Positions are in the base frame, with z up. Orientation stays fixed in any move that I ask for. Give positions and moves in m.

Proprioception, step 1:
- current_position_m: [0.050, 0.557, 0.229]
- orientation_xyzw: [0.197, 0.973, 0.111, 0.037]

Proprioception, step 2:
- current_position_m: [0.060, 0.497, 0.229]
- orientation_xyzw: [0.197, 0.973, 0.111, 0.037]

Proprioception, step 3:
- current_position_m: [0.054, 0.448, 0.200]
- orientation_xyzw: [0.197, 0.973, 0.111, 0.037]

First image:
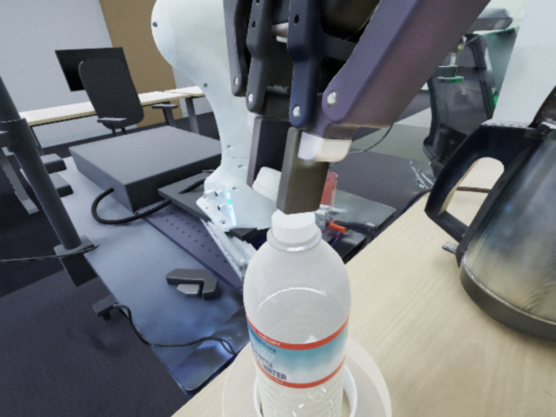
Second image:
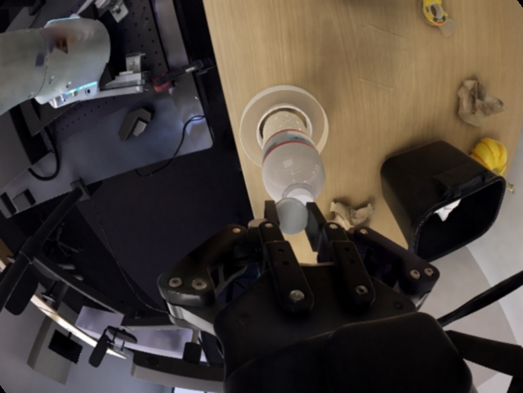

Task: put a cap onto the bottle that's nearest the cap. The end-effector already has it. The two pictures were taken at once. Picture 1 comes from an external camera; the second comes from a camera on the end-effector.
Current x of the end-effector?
0.054 m
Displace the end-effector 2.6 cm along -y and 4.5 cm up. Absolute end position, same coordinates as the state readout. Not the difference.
[0.054, 0.422, 0.245]
